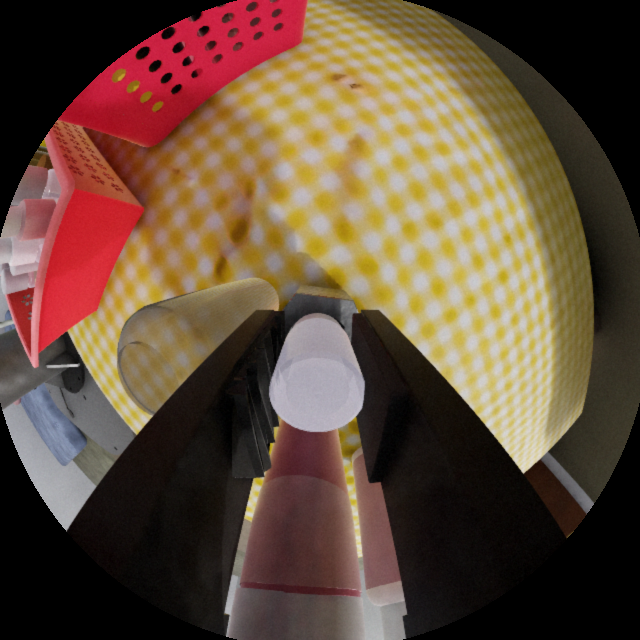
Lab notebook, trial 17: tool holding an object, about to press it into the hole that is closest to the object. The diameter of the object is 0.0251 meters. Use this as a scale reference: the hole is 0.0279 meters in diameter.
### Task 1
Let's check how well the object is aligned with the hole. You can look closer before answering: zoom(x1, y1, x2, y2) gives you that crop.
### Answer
zoom(210, 250, 400, 440)
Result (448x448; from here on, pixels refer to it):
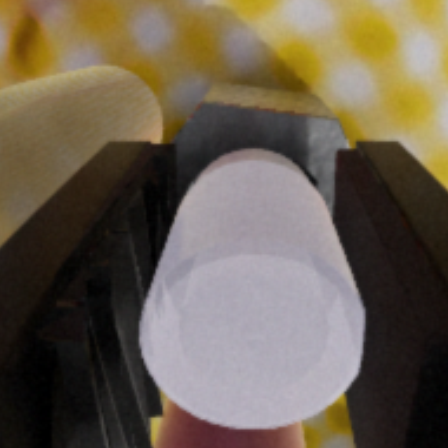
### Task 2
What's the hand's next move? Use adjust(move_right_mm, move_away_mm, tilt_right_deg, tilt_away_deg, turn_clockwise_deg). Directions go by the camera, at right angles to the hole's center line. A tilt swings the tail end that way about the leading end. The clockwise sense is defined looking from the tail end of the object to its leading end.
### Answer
adjust(0.4, 3.3, 0, 0, 0)
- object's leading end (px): (252, 211)
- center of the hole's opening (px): (255, 222)
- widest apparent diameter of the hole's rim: 148 px
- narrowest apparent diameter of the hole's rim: 138 px
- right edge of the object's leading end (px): (316, 211)
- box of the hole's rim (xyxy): [180, 149, 328, 288]
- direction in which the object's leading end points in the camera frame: [-0.01, -0.24, 0.97]
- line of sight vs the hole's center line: 20°
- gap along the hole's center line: 3.0 mm
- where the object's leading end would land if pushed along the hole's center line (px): (253, 206)
